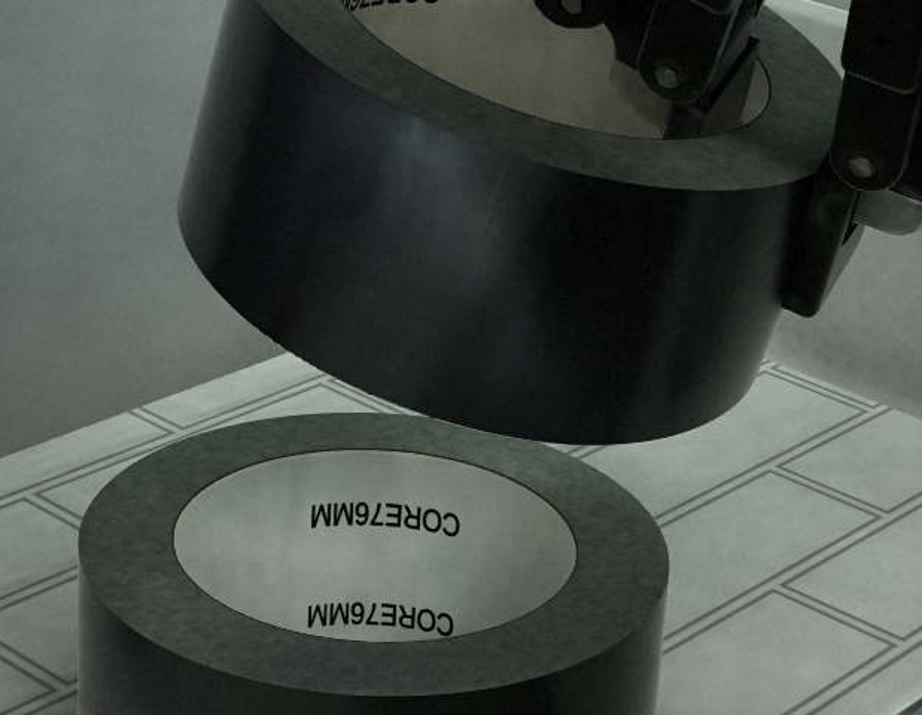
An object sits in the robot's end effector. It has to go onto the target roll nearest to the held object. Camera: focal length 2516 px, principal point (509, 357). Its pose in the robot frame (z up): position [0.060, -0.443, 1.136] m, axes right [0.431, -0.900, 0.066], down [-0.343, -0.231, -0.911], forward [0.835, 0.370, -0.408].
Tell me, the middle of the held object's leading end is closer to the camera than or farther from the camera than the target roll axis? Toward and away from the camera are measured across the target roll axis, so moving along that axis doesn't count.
closer
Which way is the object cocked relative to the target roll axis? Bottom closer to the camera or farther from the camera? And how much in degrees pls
farther, 7°
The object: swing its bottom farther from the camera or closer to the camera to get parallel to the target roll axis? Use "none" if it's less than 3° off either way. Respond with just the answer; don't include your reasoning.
closer
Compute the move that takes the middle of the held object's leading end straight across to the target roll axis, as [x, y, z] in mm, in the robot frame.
[1.9, 18.1, 0.0]
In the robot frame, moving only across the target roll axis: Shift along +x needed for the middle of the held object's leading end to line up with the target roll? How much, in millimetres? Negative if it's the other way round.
1.9
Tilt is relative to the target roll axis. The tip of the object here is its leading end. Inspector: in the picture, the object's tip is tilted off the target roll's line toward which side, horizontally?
Left
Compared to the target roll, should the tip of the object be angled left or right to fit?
Right.
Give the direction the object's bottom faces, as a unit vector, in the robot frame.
[0.01, 0.24, -0.97]
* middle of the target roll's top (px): (376, 538)
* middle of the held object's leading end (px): (475, 269)
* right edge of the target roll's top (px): (670, 554)
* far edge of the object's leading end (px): (485, 138)
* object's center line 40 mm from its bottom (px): (538, 72)
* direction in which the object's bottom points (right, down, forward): [-0.28, 0.83, 0.49]
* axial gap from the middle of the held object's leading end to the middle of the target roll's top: 60.9 mm
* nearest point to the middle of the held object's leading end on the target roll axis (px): (391, 244)
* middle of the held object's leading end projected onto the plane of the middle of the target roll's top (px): (455, 566)
